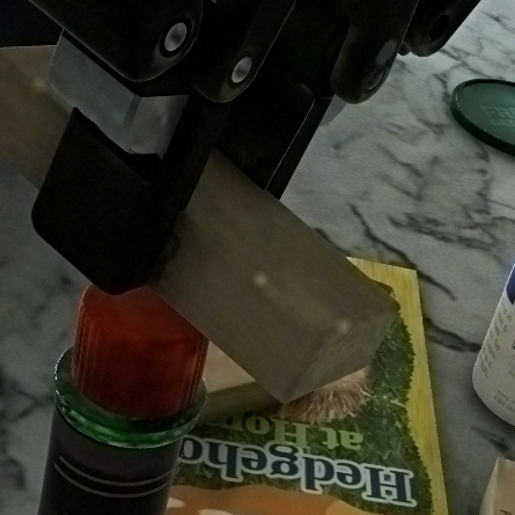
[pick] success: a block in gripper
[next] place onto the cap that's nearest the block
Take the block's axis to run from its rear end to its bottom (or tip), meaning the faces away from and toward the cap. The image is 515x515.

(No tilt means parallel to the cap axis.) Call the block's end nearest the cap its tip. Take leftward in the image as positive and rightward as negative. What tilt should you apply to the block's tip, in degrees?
-13°

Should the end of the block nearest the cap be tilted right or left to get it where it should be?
right

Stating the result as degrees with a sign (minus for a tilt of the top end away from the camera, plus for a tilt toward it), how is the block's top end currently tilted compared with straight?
-3°

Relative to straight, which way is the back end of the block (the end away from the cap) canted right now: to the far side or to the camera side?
Far side

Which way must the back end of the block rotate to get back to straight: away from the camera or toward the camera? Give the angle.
Toward the camera, 3°
